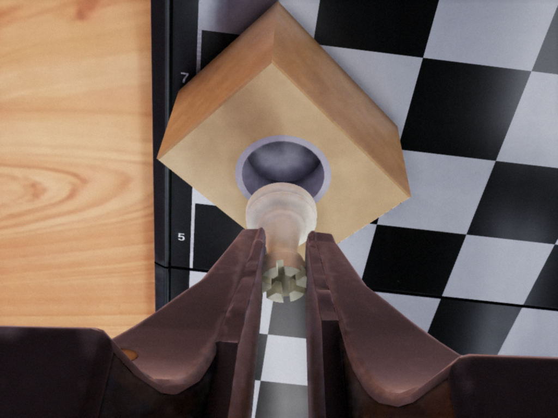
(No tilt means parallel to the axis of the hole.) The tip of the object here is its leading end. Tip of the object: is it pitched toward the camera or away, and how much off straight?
Away, 3°

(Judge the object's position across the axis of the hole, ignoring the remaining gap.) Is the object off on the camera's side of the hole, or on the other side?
the other side

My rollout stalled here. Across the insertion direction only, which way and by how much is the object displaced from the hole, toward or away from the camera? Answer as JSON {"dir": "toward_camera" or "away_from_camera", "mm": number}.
{"dir": "away_from_camera", "mm": 5}

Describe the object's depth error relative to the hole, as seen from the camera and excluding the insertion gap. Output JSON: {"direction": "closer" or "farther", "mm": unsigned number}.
{"direction": "farther", "mm": 5}

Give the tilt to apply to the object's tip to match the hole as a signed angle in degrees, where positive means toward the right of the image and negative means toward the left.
+3°

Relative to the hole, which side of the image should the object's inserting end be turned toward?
Right
